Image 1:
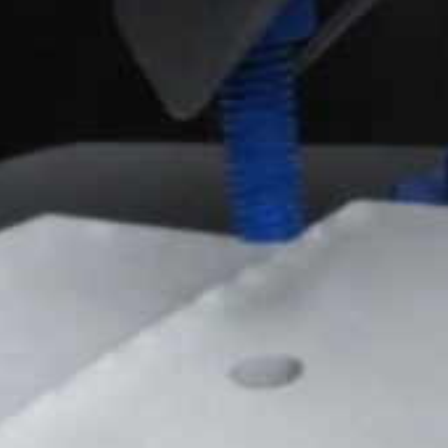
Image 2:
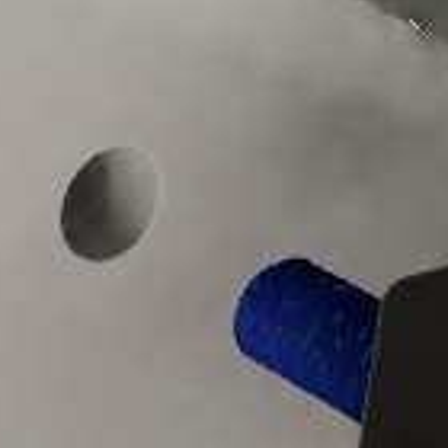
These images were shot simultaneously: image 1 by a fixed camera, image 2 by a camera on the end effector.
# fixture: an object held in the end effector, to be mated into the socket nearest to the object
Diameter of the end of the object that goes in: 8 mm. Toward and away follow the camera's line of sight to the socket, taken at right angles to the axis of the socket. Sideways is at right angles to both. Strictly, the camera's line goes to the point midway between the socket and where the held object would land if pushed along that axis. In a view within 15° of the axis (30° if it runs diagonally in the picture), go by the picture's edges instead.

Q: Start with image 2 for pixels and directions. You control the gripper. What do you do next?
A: Move the object 0.7 mm up in the image and 1.8 mm closer to the camera. Then guide it straight in.
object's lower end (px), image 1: [268, 232]
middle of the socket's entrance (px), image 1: [265, 369]
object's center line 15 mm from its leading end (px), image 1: [257, 95]
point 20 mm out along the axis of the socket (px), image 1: [251, 214]
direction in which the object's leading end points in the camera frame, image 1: [0.09, 0.89, 0.45]
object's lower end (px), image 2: [275, 307]
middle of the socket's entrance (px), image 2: [112, 204]
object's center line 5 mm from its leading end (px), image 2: [323, 334]
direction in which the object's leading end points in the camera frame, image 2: [-0.72, -0.37, 0.58]
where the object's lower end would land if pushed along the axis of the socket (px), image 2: [123, 220]
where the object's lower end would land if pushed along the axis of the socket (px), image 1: [278, 364]
